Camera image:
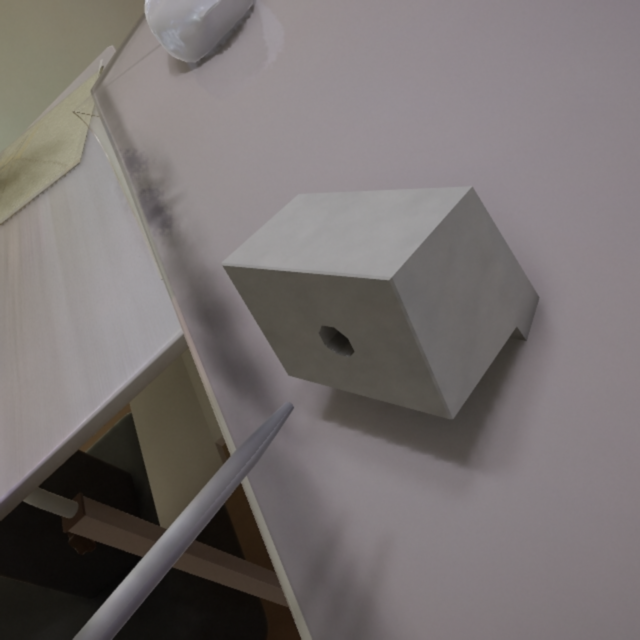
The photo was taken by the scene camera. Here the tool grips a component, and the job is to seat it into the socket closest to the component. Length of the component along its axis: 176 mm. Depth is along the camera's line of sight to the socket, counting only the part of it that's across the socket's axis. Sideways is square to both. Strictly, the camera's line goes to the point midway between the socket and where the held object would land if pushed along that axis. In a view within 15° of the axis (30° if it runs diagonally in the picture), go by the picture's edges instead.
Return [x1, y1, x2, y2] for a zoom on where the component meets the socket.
[220, 290, 430, 500]
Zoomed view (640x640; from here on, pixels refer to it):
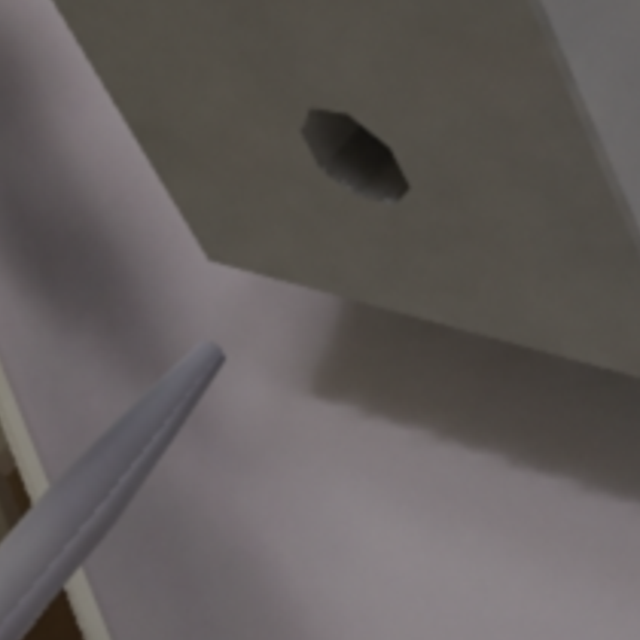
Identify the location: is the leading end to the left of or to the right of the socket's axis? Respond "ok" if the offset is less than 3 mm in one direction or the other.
ok
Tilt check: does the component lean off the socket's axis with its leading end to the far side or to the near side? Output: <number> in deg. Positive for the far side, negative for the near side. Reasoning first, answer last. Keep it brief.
If it were straight, the component would be seen about 69° from end-on
It's seen about 66° from end-on
Its tail end leans 69 - 66 = 3° to the near side, so its leading end points to the far side
Answer: 3
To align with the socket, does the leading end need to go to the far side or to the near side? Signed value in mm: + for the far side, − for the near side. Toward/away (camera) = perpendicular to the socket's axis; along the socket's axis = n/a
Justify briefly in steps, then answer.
Leading end at (215, 348), socket at (354, 159)
Gap along the axis ≈ 25.0 mm
Pushed straight in, it lands at (385, 154)
Its miss has a component of 24.6 px to the near side
Scale that way ≈ 5.18 px/mm
Offset = 24.6 / 5.18 = 4.7 mm
Answer: 4.7
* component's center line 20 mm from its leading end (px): (67, 528)
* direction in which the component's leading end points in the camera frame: [0.56, -0.64, 0.53]
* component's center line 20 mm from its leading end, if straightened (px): (60, 526)
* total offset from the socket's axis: 5.1 mm
